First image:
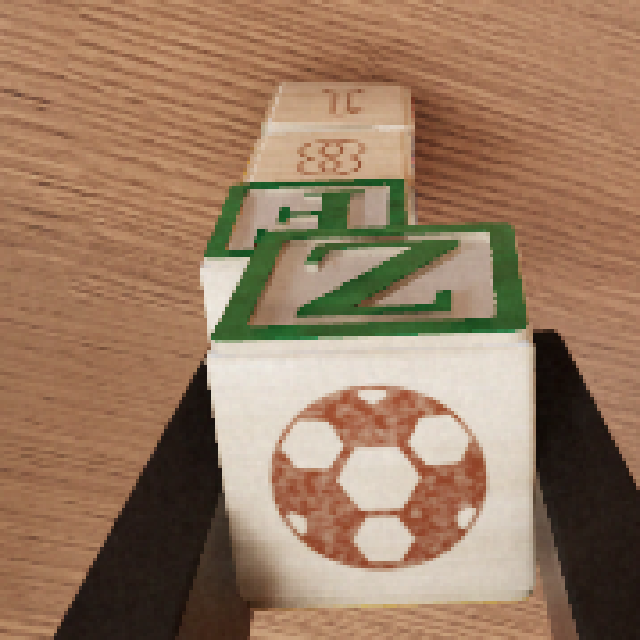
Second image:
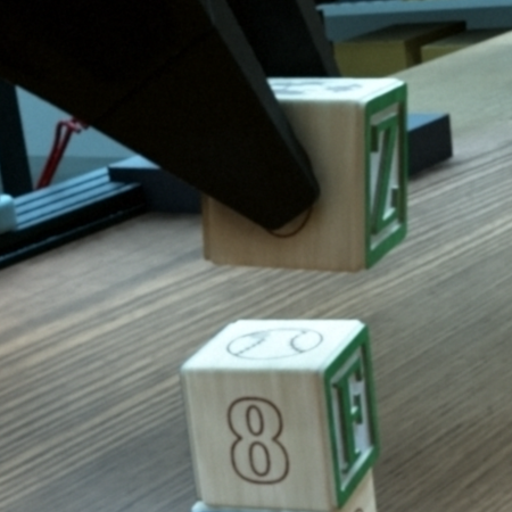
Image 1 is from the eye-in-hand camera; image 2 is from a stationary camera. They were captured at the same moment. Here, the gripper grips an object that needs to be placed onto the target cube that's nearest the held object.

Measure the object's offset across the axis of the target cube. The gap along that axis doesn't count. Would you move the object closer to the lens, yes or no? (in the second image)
No
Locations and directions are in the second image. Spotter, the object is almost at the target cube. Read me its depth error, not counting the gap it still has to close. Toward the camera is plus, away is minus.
+16.6 mm
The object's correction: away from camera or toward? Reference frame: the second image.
Away from the camera.
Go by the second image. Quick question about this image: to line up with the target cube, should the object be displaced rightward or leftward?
It should be displaced leftward.
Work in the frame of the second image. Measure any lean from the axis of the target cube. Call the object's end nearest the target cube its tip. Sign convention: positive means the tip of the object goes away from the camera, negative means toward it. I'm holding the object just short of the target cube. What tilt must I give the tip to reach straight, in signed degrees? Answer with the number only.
2
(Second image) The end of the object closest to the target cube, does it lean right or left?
It leans left.
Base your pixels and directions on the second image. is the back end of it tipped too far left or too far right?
right
